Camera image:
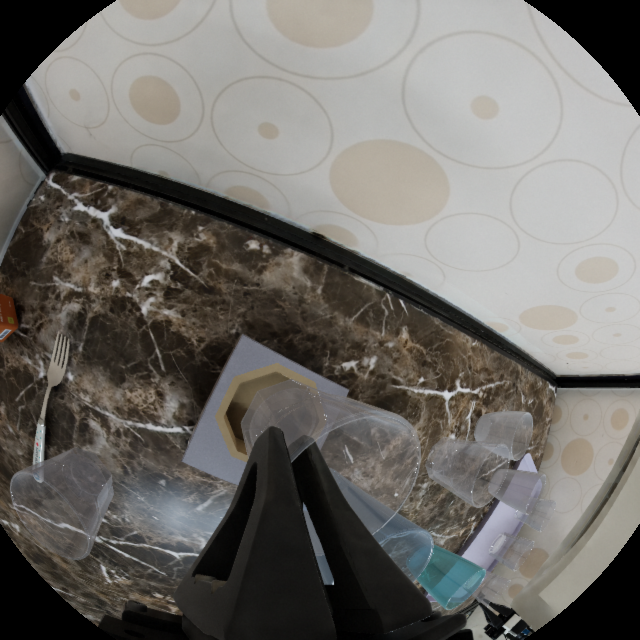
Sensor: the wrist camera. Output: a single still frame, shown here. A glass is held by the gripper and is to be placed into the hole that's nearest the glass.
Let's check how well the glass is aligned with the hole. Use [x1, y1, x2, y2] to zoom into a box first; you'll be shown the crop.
[220, 320, 410, 510]
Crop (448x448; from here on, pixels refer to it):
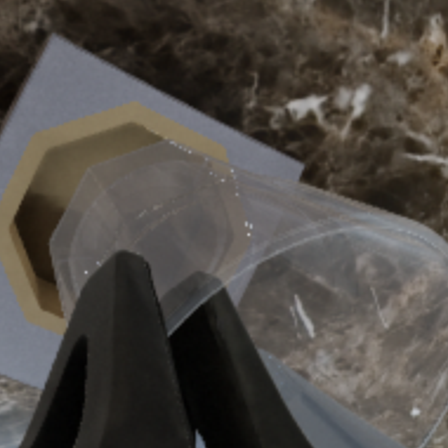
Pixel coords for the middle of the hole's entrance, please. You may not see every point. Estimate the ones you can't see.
(125, 235)
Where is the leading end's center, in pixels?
(156, 241)
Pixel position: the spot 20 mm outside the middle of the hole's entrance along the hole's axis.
(138, 253)
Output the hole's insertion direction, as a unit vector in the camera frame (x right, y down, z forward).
[-0.35, 0.11, 0.93]
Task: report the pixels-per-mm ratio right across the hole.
3.1
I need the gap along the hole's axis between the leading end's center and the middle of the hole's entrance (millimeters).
7.0
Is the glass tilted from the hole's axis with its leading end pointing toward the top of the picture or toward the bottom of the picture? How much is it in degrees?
8° up
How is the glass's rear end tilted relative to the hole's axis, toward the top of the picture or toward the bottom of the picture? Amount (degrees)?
8° down
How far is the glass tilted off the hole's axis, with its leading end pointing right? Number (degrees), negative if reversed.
-6
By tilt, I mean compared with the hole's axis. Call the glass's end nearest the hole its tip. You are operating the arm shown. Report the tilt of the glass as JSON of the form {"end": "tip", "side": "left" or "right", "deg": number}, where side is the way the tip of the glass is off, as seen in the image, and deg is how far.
{"end": "tip", "side": "left", "deg": 6}
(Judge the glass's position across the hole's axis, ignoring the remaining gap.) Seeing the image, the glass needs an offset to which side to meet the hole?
The left
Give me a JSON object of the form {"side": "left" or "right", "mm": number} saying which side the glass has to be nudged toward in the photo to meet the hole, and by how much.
{"side": "left", "mm": 8.3}
